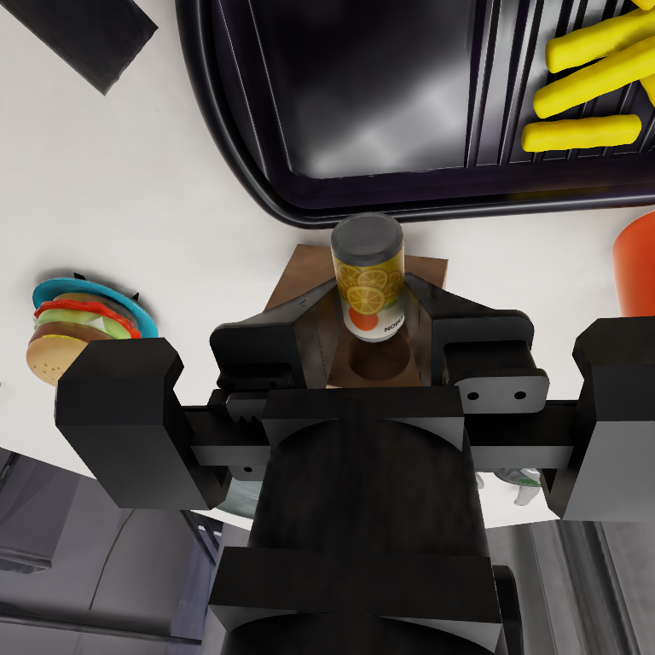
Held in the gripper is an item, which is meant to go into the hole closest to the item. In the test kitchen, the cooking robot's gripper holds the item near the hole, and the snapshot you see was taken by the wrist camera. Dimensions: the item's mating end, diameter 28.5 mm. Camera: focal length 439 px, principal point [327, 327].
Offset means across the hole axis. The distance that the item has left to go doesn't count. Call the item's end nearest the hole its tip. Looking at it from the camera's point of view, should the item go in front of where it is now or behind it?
behind
